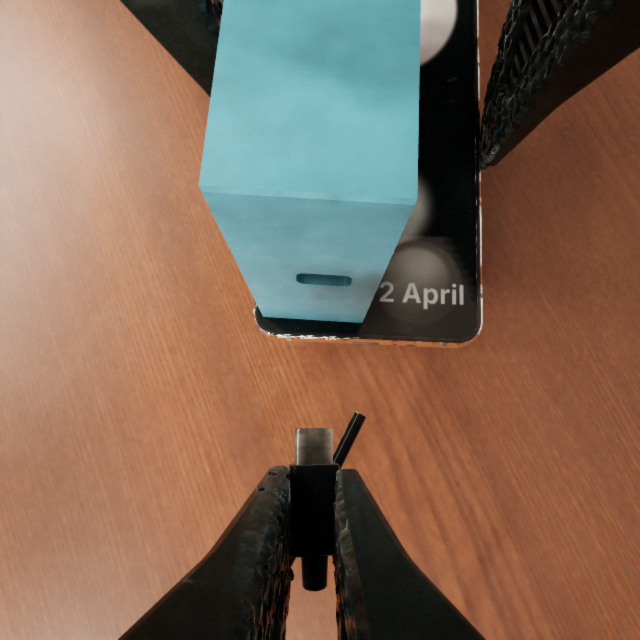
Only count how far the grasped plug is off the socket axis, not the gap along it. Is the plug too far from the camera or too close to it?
Too far from the camera, by 4.4 mm.
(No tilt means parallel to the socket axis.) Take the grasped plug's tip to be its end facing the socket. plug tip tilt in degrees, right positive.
-4
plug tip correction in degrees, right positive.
4
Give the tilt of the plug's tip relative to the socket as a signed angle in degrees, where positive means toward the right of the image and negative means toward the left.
-4°
